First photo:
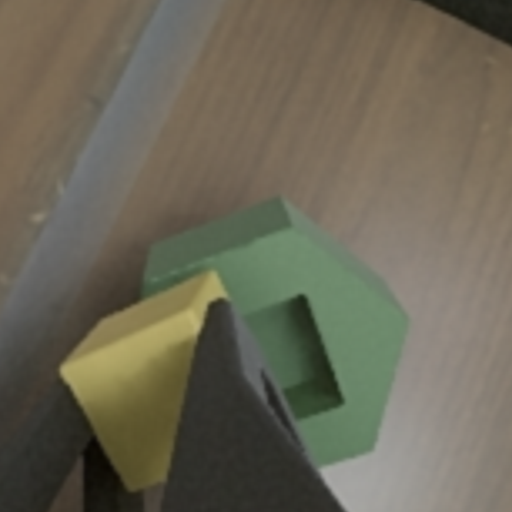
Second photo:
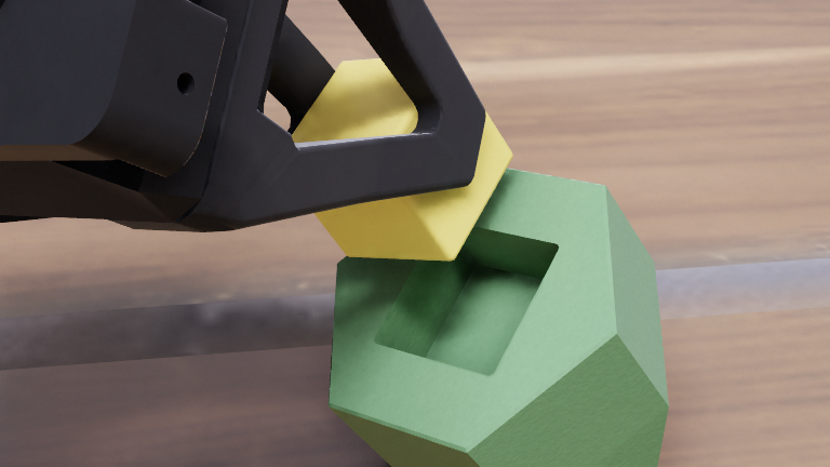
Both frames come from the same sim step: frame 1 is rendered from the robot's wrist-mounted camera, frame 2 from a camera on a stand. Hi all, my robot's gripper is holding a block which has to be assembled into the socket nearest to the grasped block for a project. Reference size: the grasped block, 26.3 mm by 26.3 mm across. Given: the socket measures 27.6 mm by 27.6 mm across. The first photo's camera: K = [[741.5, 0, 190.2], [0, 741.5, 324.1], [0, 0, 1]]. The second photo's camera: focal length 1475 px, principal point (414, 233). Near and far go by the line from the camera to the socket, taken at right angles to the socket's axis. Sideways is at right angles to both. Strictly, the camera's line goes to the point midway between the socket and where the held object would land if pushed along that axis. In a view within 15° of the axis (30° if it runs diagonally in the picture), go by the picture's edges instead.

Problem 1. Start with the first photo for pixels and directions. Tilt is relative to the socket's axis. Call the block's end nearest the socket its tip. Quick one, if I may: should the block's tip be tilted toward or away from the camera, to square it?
Toward
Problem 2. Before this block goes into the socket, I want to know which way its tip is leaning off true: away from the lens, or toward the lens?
Away from the lens
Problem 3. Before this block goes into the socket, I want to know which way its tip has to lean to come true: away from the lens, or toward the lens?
Toward the lens
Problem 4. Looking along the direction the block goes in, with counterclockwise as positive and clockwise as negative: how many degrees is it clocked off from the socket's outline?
6°
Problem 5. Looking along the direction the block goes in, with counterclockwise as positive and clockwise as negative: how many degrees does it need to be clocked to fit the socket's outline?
-6°
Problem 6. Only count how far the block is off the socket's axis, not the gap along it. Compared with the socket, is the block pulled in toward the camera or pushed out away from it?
Pulled in
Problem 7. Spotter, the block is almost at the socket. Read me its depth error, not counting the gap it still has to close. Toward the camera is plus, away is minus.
+8.6 mm
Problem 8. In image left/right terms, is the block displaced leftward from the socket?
Yes
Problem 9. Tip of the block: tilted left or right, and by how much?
Right by 9°
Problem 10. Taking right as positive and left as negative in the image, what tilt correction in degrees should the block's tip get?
-9°
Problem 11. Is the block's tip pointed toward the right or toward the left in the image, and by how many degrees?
Toward the right, 9°
